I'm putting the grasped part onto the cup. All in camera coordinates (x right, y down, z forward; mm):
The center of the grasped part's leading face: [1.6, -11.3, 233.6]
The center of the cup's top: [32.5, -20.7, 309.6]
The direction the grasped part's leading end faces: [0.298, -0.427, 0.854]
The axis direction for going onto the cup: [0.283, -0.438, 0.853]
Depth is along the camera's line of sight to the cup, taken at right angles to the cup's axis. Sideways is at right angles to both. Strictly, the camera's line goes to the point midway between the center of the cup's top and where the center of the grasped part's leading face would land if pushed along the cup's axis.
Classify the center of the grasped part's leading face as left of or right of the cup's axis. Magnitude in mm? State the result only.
20.0 mm left

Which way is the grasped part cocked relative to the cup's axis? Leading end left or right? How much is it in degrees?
1 degree right

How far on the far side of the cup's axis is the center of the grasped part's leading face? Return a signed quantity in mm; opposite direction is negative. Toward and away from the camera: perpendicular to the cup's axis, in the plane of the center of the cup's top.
-19.5
